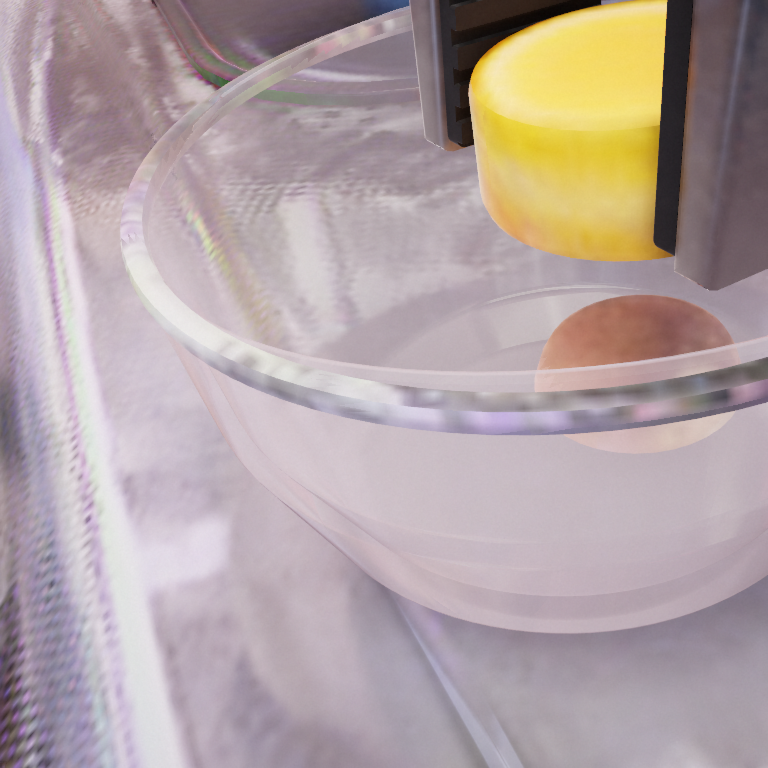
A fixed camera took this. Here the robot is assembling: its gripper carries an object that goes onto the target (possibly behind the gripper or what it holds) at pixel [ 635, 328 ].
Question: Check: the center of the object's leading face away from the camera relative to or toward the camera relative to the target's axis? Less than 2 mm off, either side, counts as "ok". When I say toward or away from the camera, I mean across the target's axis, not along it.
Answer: ok
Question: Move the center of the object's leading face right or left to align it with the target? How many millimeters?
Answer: Right, 0.2 mm
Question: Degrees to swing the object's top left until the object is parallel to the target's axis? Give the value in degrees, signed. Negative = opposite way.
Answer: -2
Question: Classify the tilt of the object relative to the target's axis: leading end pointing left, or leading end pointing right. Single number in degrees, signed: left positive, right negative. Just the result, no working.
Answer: -2
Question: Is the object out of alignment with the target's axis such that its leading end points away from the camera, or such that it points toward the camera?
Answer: Away
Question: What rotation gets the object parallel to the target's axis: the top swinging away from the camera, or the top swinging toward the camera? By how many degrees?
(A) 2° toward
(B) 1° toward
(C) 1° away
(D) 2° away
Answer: D
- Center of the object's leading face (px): x=633, y=183
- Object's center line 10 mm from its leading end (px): x=628, y=96
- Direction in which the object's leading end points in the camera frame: [0.19, 0.76, 0.63]
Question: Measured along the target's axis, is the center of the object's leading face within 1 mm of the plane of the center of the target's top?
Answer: No
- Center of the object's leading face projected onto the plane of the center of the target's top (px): x=633, y=329
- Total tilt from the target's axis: 3°
